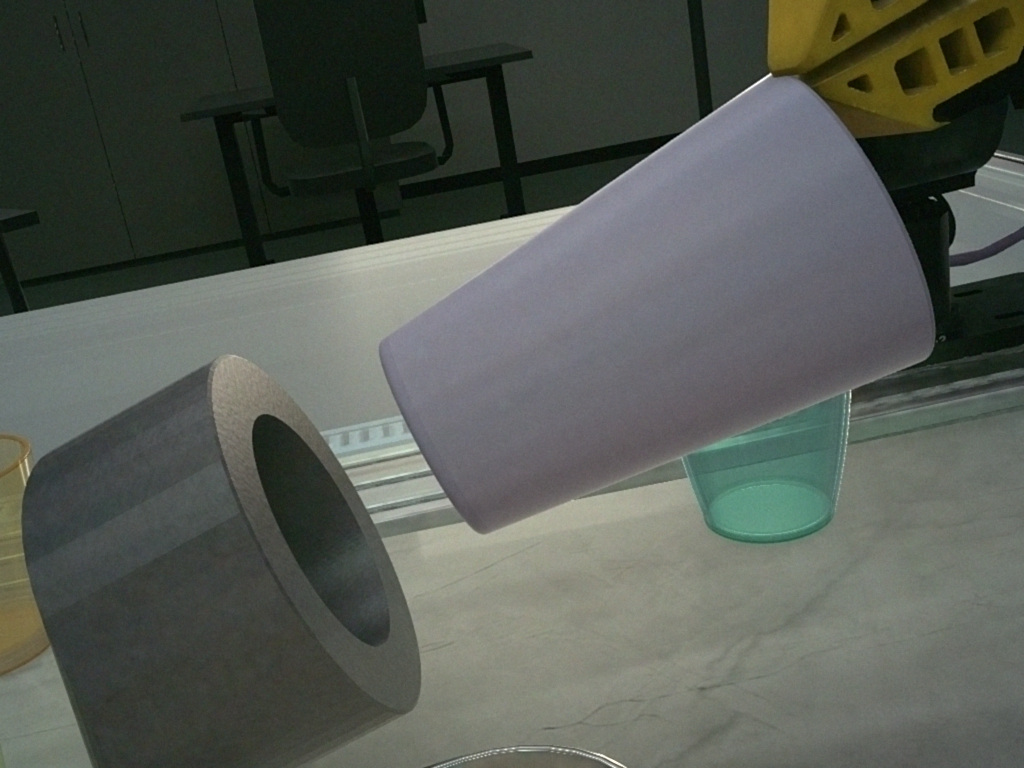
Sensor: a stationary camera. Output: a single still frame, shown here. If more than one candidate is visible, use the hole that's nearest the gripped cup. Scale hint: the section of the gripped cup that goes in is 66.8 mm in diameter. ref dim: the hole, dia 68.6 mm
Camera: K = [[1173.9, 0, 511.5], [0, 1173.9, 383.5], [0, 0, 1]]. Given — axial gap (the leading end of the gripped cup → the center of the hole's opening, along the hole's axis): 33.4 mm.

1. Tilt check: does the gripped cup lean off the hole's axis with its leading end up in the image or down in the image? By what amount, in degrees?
0°
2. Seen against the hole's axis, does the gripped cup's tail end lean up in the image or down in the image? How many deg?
0°
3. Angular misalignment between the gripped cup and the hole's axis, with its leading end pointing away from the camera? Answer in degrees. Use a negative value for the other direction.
-2
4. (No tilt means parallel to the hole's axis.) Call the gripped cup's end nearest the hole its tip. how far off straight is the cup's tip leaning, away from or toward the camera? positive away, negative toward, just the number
-2°
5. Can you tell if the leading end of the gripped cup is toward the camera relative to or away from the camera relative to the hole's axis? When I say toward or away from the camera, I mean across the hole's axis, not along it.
Away
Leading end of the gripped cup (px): [430, 439]
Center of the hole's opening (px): [324, 528]
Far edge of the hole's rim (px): [352, 511]
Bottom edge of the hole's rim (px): [385, 642]
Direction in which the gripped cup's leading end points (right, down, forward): [-0.88, 0.47, 0.04]
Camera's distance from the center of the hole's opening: 31.7 cm
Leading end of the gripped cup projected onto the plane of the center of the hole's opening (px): [325, 495]
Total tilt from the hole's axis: 2°
